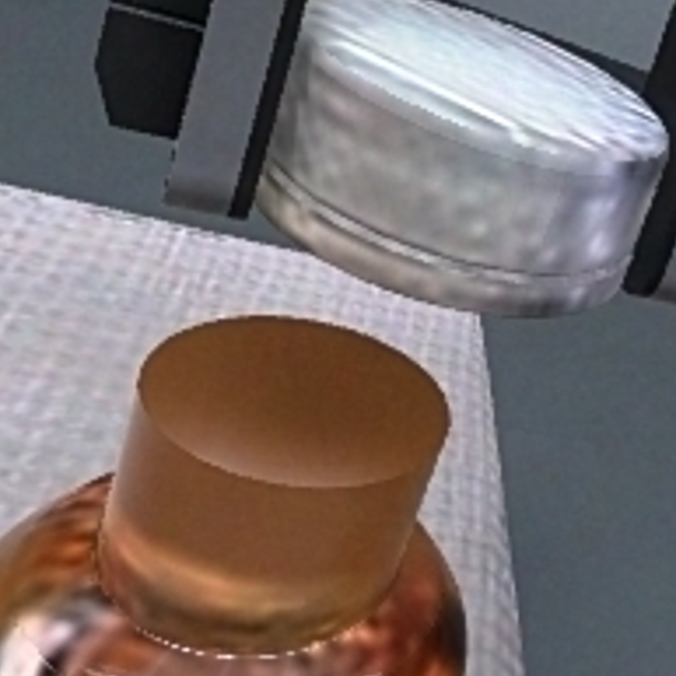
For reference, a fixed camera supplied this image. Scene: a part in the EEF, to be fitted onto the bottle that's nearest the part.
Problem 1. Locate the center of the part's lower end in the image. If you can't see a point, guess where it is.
(449, 218)
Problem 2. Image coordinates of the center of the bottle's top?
(307, 394)
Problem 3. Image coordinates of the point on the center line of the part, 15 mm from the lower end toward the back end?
(493, 102)
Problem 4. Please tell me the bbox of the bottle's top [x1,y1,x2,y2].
[137, 315, 451, 487]
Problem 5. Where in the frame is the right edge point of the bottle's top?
(451, 428)
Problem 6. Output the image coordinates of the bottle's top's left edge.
(144, 356)
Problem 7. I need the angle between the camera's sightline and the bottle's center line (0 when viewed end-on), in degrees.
54°
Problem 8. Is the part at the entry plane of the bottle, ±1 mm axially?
no
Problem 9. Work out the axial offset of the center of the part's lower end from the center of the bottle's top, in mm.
31 mm
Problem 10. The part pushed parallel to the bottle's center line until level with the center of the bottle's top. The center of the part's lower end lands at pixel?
(368, 429)
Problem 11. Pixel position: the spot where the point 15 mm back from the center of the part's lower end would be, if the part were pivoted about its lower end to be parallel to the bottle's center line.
(494, 103)
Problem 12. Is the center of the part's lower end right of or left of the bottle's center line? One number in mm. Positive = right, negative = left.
8
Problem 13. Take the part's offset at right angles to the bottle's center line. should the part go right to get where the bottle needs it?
no
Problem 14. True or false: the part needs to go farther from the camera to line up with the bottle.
True
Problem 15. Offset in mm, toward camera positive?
4 mm
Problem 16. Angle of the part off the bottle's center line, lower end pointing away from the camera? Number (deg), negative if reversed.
0
